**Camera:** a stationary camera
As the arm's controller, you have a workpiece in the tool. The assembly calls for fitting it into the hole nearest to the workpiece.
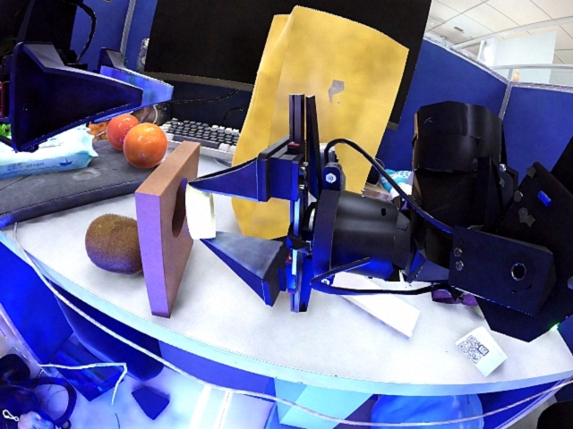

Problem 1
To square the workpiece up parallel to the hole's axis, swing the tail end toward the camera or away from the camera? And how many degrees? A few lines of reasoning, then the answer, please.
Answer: If it were straight, the workpiece would be seen about 80° from end-on
It's seen about 81° from end-on
Its tail end leans 81 - 80 = 1° away from the camera, so its leading end points toward the camera
So: Toward, 1 deg

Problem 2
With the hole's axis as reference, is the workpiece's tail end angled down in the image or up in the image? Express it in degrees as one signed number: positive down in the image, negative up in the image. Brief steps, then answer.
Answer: Leading end at (190, 210)
10 mm back along its center line: (202, 209)
If it were straight, that would be at (202, 212)
The difference has a component of 3.1 px up in the image
At about 1.26 px/mm, that's 3.1 / 1.26 = 2.5 mm
Its tail end leans asin(2.5 / 10) = 14° that way, so its leading end points down in the image
So: -14

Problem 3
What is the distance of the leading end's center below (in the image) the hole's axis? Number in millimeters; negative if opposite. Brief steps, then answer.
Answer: Leading end at (190, 210), hole at (180, 207)
Gap along the axis ≈ 8.8 mm
Pushed straight in, it lands at (180, 208)
Its miss has a component of 0.8 px down in the image
Scale that way ≈ 1.25 px/mm
Offset = 0.8 / 1.25 = 0.6 mm
So: 0.6

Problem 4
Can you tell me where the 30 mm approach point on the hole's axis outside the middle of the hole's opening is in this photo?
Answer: (216, 213)

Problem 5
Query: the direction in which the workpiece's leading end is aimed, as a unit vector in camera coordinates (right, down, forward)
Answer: [-0.98, 0.09, -0.20]

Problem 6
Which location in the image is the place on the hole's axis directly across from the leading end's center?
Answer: (190, 209)

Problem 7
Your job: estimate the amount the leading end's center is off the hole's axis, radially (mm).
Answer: 0.7 mm
